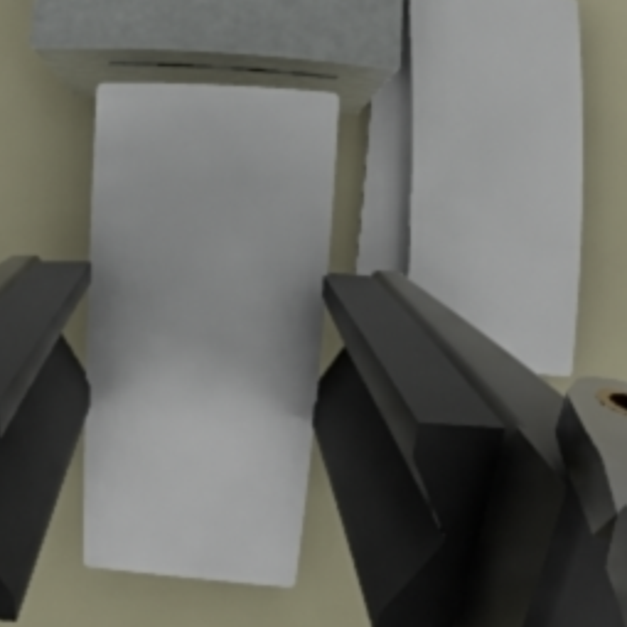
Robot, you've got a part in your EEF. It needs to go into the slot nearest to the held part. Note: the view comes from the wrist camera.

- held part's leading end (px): [217, 85]
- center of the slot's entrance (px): [223, 67]
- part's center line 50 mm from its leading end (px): [197, 427]
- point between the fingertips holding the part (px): [203, 337]
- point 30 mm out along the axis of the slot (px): [211, 261]
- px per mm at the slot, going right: 6.7
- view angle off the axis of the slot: 75 deg
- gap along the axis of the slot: 0.5 cm
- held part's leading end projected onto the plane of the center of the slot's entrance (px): [219, 54]
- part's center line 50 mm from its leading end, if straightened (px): [194, 432]
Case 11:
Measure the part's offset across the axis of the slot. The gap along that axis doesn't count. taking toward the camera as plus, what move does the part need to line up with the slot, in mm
-7 mm
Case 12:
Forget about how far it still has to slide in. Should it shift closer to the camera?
No
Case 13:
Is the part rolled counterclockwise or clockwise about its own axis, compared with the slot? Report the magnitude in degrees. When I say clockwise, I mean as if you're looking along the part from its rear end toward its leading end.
counterclockwise, 4 deg
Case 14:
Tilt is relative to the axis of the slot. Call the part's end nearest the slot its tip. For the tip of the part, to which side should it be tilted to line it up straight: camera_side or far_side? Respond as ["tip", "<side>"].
["tip", "far_side"]
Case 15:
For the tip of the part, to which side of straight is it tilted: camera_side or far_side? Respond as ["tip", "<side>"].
["tip", "camera_side"]
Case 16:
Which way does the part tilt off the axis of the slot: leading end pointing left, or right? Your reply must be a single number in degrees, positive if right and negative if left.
0
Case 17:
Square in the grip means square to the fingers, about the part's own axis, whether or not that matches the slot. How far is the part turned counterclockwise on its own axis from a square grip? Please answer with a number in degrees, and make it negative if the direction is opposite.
6
